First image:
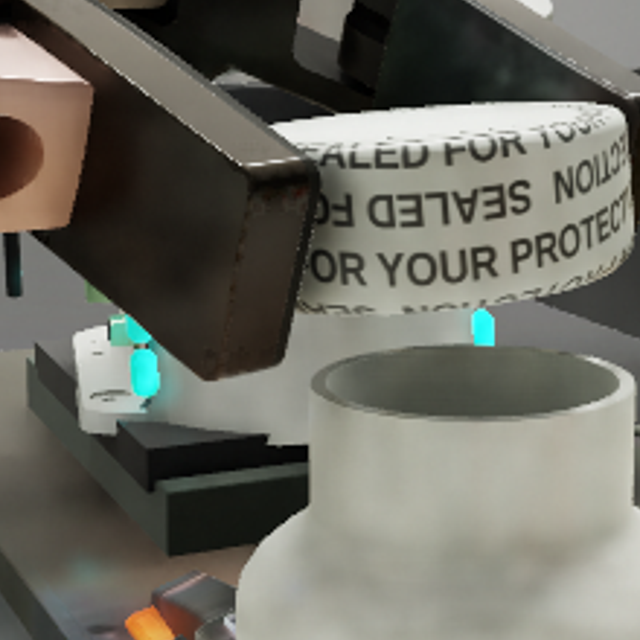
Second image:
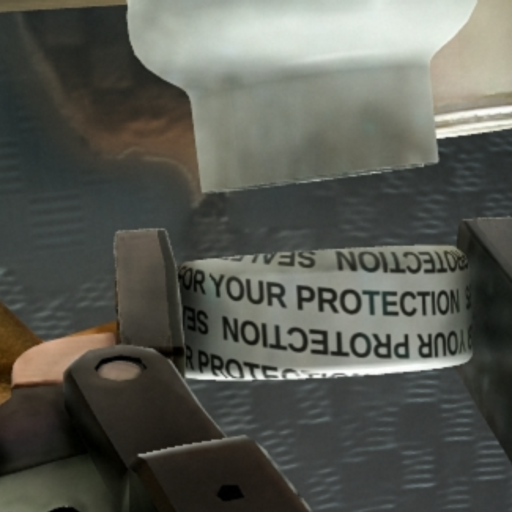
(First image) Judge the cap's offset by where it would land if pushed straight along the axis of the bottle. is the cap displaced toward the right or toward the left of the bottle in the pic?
toward the left
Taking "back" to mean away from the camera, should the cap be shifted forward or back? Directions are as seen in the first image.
forward
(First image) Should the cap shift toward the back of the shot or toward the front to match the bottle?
Toward the front
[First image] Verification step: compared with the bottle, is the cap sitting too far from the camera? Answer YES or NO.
YES
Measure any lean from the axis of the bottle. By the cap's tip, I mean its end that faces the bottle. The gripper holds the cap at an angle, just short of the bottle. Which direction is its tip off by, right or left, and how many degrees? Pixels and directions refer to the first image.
Right, 5.3 degrees
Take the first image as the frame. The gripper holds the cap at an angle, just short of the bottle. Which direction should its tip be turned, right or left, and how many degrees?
Left, 5.3 degrees
